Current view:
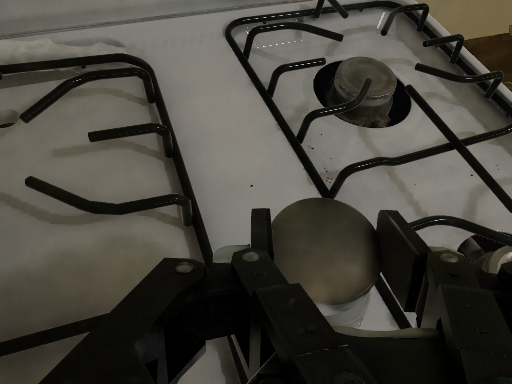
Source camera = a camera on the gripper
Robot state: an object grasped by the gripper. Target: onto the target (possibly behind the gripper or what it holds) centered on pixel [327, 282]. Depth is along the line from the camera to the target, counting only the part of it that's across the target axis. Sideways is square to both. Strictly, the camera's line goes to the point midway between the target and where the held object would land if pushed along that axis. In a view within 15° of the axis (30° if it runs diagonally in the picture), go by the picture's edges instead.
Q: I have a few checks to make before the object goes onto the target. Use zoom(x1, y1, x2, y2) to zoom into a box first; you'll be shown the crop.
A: zoom(170, 164, 390, 384)
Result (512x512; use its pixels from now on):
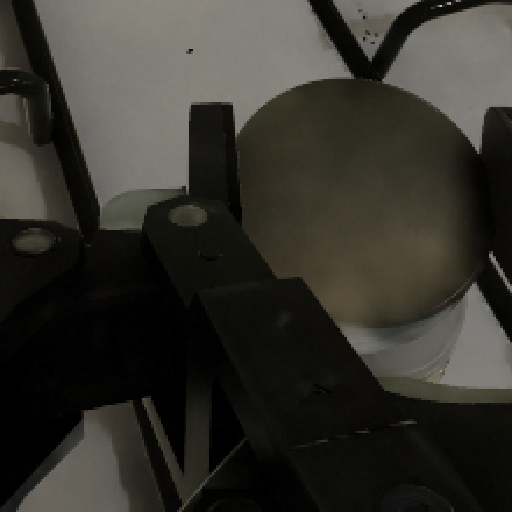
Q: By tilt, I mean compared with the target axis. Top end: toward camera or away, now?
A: toward
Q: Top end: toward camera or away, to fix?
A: away
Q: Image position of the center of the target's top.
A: [365, 276]
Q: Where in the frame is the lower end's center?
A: [345, 226]
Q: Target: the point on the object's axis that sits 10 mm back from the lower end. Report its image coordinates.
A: [356, 201]
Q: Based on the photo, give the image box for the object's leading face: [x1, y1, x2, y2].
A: [217, 114, 473, 354]
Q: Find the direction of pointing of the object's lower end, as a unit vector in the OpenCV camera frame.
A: [-0.05, 0.54, 0.84]
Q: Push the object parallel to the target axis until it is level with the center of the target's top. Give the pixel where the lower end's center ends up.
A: [330, 255]
